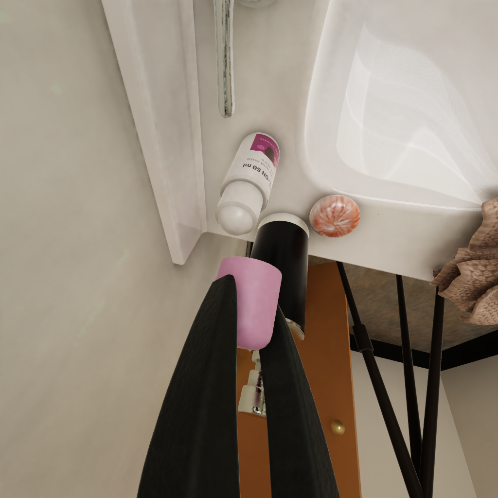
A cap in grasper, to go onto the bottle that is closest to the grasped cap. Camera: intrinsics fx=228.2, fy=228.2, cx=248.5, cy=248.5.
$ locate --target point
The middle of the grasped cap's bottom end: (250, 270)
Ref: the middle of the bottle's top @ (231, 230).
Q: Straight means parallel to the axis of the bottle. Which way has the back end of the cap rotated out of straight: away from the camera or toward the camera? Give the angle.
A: Away from the camera, 14°
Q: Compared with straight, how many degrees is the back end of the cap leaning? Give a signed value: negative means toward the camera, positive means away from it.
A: +14°
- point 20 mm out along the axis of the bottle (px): (223, 252)
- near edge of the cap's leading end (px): (256, 258)
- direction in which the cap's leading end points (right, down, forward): [0.21, -0.88, 0.43]
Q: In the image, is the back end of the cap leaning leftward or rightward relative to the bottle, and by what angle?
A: Rightward, 2°
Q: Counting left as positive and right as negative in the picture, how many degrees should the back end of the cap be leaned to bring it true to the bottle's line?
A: 2°
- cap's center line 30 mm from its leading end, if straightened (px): (238, 318)
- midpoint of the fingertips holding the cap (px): (244, 298)
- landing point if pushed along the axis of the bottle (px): (259, 236)
